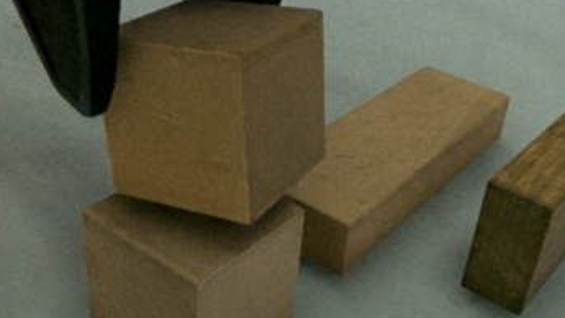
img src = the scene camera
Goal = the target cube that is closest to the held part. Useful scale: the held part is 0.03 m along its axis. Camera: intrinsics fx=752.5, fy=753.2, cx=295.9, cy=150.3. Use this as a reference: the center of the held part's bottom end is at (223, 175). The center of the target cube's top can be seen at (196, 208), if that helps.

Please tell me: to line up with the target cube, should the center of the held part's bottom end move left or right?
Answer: left
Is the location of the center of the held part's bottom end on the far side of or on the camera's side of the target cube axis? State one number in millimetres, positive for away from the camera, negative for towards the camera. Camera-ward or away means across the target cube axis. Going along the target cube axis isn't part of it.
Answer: 5.7
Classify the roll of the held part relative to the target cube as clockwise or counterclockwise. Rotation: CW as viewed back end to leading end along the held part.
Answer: counterclockwise
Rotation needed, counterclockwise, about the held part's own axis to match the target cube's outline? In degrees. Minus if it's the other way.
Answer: -10
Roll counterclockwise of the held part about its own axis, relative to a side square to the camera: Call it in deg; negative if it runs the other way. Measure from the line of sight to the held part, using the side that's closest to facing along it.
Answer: -34
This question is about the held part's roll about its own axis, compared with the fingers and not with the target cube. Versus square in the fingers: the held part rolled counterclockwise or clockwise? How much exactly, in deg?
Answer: counterclockwise, 17 degrees
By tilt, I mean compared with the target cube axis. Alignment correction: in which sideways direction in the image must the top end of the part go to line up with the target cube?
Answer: Right
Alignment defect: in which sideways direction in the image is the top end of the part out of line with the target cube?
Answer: Left
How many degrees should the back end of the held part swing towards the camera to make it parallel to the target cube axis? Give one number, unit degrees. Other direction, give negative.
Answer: 7
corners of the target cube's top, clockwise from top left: (78, 208), (195, 148), (308, 207), (197, 285)
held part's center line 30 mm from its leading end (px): (211, 21)
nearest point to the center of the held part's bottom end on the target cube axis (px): (196, 191)
